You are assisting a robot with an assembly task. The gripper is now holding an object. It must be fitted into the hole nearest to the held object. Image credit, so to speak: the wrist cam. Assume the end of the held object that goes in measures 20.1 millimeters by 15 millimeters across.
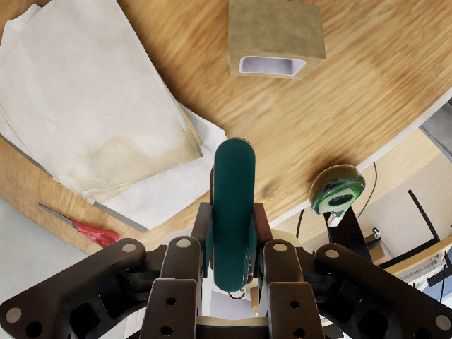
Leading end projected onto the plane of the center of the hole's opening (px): (236, 75)
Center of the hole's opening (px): (271, 66)
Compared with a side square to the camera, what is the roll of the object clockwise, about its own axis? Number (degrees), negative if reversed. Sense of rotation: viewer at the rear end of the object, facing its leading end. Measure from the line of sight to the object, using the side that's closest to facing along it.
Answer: -3.9
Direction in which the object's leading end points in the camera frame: [0.01, -0.98, -0.19]
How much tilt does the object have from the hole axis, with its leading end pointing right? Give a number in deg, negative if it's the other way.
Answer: 0.4
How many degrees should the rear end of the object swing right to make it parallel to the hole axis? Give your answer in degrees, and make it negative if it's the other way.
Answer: 0.4
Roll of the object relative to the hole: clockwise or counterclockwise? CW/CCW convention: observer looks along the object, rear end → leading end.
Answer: Counterclockwise
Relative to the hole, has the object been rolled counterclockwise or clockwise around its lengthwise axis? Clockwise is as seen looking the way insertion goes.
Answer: Counterclockwise
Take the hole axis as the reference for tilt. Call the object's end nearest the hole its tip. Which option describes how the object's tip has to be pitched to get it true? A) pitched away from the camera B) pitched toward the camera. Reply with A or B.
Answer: A
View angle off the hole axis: 70.1°
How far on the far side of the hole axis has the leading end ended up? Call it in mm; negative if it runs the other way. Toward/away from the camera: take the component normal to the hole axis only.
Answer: 14
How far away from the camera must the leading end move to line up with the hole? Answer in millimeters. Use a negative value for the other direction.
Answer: -14
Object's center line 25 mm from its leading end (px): (234, 186)
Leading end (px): (236, 137)
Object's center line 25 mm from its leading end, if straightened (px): (235, 187)
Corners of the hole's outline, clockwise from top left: (243, 56), (305, 61), (292, 75), (241, 71)
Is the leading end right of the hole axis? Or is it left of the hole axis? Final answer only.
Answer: Left
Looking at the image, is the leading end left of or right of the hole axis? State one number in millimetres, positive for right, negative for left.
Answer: -16
